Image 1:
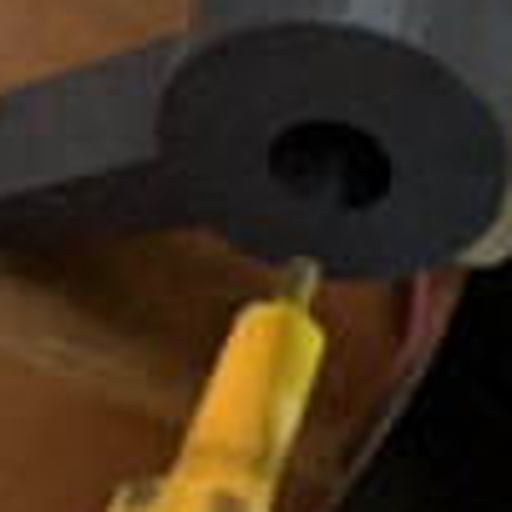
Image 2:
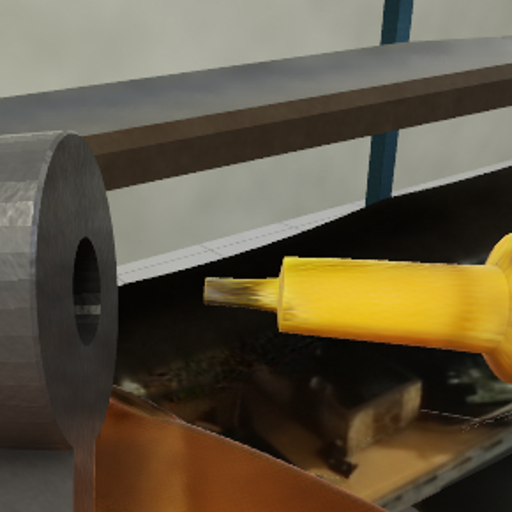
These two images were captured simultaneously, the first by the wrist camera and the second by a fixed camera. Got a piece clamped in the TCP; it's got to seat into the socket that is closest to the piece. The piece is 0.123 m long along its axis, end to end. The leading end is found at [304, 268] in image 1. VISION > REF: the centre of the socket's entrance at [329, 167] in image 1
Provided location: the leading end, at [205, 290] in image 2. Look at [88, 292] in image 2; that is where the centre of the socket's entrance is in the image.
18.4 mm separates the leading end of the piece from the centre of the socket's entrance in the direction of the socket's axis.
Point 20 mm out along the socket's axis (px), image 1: [304, 278]
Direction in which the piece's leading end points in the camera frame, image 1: [0.27, -0.82, 0.51]

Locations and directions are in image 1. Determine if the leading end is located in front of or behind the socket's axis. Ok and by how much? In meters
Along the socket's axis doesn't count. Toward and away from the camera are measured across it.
0.0001 m in front

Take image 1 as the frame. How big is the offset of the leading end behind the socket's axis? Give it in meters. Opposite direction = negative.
-0.0001
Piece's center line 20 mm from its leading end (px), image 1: [260, 389]

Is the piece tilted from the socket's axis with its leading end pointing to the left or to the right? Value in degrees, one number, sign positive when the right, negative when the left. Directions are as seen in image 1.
6

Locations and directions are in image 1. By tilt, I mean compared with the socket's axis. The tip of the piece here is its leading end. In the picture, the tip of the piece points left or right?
right
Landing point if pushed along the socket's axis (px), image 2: [87, 293]
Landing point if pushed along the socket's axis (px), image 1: [327, 167]
